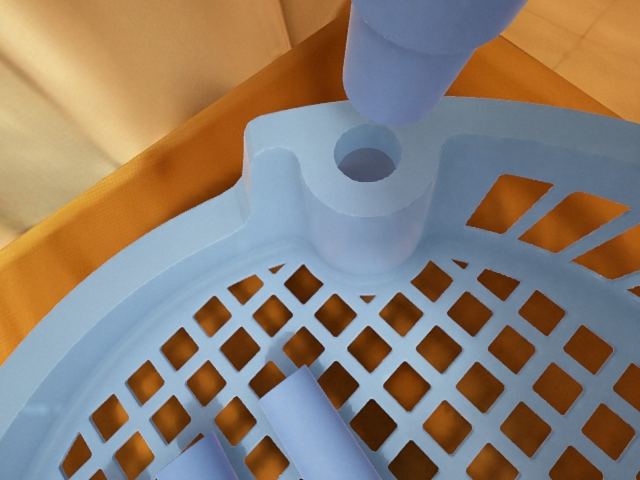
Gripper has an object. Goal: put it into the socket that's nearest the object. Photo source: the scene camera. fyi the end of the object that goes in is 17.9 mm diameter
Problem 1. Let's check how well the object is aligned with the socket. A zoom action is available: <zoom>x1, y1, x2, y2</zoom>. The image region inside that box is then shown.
<zoom>210, 0, 530, 320</zoom>
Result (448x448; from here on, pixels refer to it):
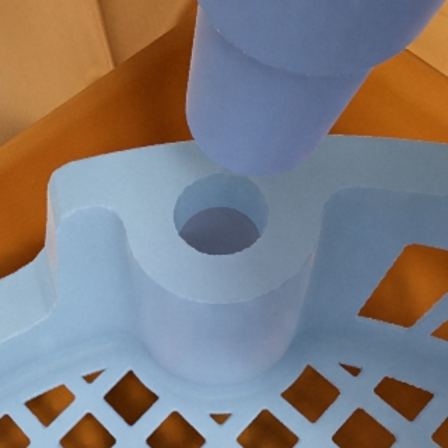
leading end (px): (255, 113)
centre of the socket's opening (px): (220, 212)
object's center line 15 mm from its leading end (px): (294, 11)
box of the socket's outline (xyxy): [173, 173, 267, 254]
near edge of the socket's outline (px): (216, 255)
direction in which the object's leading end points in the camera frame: [-0.01, 0.12, 0.99]
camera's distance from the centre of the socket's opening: 9.1 cm
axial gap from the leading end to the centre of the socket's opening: 31 mm
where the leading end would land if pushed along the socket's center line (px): (238, 236)
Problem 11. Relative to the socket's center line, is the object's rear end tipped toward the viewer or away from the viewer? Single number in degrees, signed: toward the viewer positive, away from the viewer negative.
9.1
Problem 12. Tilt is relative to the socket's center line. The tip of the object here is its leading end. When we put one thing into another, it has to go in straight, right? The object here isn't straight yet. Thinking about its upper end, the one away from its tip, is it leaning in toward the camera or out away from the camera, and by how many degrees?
In toward the camera, 9.1 degrees.
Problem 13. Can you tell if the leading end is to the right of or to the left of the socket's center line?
right
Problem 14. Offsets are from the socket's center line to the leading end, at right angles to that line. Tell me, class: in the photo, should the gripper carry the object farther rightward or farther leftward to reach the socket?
It should carry it farther leftward.
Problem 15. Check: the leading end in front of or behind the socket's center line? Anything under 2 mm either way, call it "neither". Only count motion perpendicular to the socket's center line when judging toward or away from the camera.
in front
